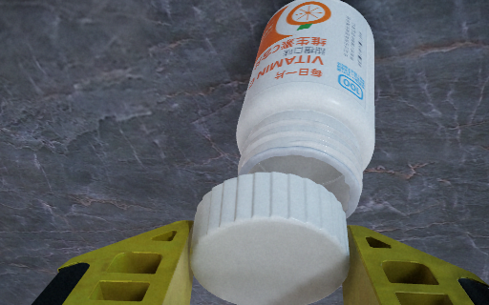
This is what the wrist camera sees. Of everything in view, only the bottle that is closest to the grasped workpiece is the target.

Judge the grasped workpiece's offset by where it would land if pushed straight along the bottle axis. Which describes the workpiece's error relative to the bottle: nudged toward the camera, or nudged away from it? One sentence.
It's nudged away from the camera.
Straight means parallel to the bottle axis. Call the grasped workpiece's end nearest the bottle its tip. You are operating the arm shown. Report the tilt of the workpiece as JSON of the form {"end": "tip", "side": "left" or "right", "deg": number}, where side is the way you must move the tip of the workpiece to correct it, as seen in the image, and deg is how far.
{"end": "tip", "side": "right", "deg": 7.2}
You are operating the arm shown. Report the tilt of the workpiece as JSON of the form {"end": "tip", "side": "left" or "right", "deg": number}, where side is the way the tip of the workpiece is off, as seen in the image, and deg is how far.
{"end": "tip", "side": "left", "deg": 7.2}
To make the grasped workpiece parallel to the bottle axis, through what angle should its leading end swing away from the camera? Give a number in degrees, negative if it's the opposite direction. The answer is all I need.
-1.7
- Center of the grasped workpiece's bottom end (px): (269, 224)
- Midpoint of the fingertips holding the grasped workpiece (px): (269, 236)
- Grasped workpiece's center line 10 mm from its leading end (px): (269, 254)
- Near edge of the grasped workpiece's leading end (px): (276, 171)
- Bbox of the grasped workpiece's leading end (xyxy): [195, 171, 345, 267]
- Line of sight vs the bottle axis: 48.8°
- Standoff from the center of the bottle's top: 11.1 mm
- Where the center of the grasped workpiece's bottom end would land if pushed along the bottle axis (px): (275, 194)
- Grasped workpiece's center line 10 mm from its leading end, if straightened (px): (264, 254)
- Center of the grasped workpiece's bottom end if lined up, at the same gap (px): (292, 223)
